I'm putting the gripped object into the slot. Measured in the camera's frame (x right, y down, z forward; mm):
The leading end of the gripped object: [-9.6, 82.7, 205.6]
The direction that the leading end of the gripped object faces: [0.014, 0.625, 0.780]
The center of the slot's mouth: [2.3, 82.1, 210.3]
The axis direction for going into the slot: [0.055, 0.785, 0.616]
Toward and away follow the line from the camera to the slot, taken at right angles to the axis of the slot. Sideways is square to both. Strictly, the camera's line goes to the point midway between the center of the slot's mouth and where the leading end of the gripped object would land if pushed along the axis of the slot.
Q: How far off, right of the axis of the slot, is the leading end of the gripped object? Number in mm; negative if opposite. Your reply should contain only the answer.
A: -12

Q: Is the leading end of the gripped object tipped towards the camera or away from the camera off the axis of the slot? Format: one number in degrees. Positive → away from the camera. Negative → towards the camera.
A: 13.3

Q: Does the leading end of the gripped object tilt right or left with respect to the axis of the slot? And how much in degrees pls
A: left, 0.6°

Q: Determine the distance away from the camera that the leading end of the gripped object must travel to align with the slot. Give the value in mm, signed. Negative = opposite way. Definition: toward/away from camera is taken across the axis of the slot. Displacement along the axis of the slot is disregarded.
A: 3
